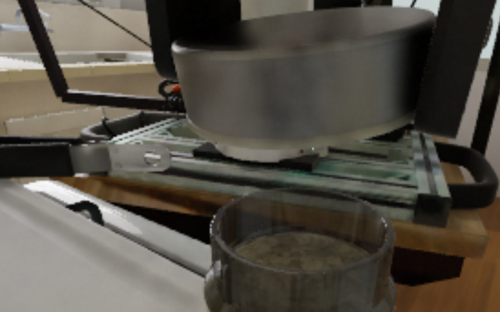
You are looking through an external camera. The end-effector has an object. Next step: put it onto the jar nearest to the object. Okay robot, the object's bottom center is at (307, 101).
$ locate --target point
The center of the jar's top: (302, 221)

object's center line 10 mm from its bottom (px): (302, 46)
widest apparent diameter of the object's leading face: 246 px
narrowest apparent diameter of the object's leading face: 77 px
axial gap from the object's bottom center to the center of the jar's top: 24.5 mm
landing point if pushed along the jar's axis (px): (302, 216)
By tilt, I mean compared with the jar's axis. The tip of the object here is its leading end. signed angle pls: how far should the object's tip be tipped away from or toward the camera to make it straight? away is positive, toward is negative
-7°
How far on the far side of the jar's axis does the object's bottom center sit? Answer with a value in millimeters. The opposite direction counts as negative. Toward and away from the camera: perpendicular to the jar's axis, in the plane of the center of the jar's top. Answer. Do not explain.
2.4
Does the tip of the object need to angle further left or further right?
Further left
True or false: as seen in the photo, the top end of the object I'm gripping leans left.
True
